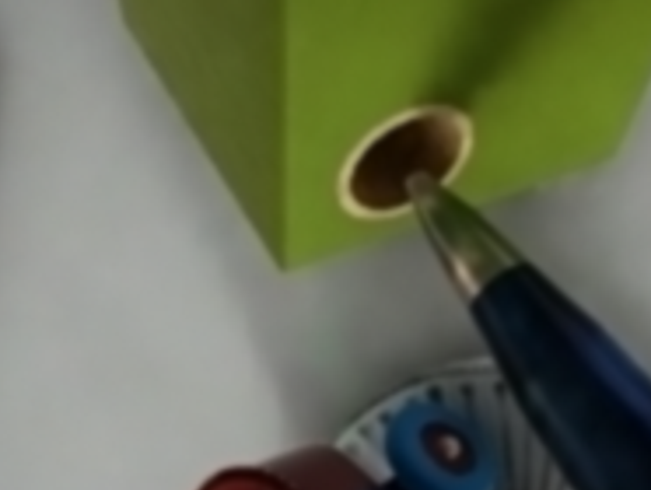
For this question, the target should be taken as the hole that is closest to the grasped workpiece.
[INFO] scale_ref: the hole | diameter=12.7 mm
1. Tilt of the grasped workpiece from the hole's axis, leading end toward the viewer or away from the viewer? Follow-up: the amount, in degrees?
away, 0.4 degrees

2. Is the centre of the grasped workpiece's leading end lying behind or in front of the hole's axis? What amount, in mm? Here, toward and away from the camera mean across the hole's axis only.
in front, 1.6 mm

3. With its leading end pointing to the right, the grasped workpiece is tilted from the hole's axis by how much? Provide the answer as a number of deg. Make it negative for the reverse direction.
-1.4
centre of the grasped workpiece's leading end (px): [415, 180]
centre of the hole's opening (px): [408, 164]
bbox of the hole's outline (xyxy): [349, 115, 462, 210]
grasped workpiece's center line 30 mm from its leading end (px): [603, 419]
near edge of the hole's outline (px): [384, 132]
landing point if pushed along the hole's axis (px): [400, 159]
